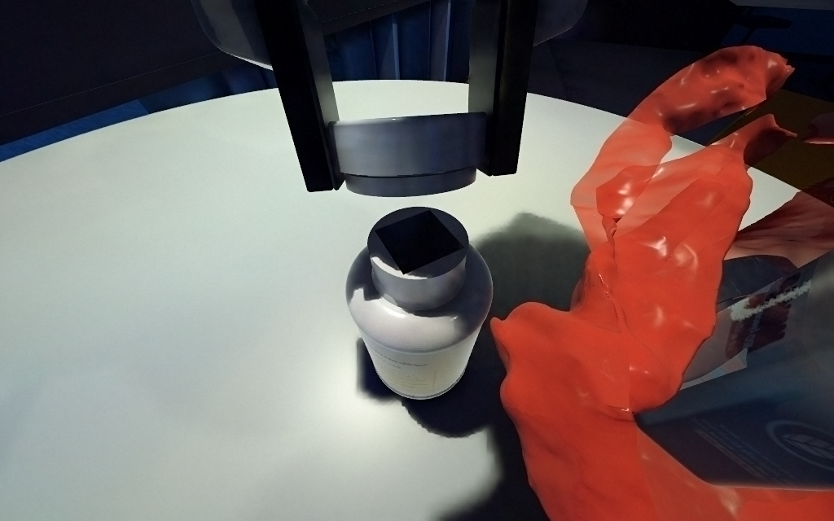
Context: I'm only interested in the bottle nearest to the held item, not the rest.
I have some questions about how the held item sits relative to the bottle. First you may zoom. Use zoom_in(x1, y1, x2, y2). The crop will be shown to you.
zoom_in(220, 50, 500, 330)
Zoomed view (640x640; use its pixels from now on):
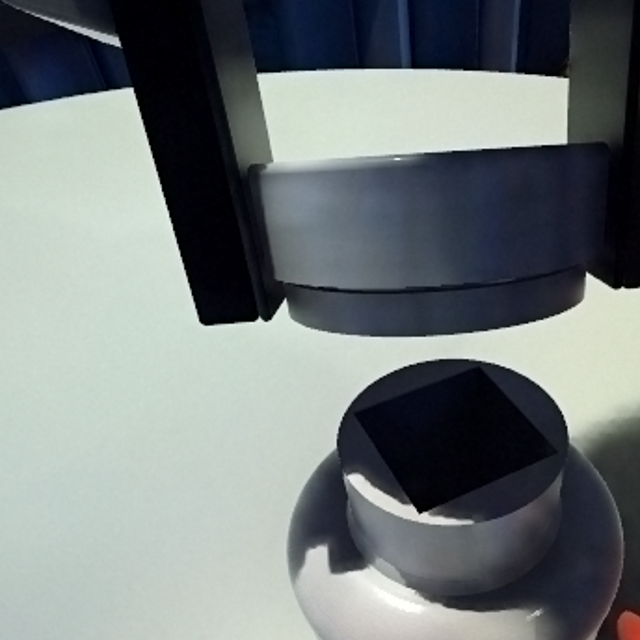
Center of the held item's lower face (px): (436, 296)
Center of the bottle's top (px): (452, 431)
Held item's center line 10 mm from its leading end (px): (430, 208)
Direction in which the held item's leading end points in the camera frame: [0.06, 0.87, 0.49]
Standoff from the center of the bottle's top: 16.3 mm
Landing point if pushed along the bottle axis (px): (440, 395)
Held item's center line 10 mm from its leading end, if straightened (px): (433, 217)
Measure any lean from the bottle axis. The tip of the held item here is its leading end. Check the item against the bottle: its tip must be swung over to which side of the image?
Left
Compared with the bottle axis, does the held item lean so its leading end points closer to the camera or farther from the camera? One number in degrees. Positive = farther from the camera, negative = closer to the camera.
-21
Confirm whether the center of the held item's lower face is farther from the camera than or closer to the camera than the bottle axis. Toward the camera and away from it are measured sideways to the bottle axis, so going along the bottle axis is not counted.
Farther
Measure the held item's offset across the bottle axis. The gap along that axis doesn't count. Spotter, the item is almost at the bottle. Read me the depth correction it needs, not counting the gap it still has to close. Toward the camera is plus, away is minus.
+7.5 mm
